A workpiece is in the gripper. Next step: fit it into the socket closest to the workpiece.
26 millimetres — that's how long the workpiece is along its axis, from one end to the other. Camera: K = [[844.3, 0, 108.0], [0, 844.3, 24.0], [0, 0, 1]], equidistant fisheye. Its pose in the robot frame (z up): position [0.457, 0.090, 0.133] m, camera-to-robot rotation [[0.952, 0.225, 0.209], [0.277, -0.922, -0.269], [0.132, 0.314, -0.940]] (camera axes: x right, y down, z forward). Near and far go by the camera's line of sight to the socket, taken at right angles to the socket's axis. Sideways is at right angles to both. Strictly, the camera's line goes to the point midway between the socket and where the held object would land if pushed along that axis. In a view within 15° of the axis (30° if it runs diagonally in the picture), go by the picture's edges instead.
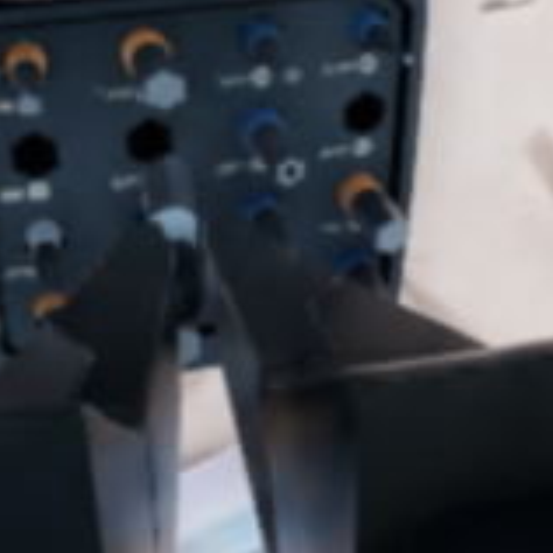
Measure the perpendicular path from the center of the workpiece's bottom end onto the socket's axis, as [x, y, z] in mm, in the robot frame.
[1.6, -2.8, 0.0]
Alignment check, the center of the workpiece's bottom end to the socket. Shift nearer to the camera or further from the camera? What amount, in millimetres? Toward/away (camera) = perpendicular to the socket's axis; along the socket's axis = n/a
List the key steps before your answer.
Leading end at [164, 171], socket at [150, 142]
Gap along the axis ≈ 15.2 mm
Pushed straight in, it lands at [145, 124]
Its miss has a component of 18.2 px nearer to the camera
Scale that way ≈ 5.72 px/mm
Offset = 18.2 / 5.72 = 3.2 mm
=> Further, 3.2 mm
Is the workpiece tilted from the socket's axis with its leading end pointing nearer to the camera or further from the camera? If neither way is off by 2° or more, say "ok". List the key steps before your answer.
If it were straight, the workpiece would be seen about 31° from end-on
It's seen about 45° from end-on
Its rear end leans 45 - 31 = 14° further from the camera, so its leading end points nearer to the camera
=> Nearer
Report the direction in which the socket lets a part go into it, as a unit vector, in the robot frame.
[0.00, 0.00, -1.00]
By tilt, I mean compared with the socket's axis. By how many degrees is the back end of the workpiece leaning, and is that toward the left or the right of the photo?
9°, toward the left.
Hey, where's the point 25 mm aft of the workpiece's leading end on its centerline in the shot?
[187, 319]
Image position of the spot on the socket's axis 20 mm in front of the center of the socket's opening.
[176, 208]
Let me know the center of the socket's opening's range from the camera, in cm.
13.1 cm
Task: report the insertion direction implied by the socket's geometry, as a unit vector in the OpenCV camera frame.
[-0.13, -0.31, 0.94]
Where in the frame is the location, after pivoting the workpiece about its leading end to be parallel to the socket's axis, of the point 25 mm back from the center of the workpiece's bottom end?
[207, 275]
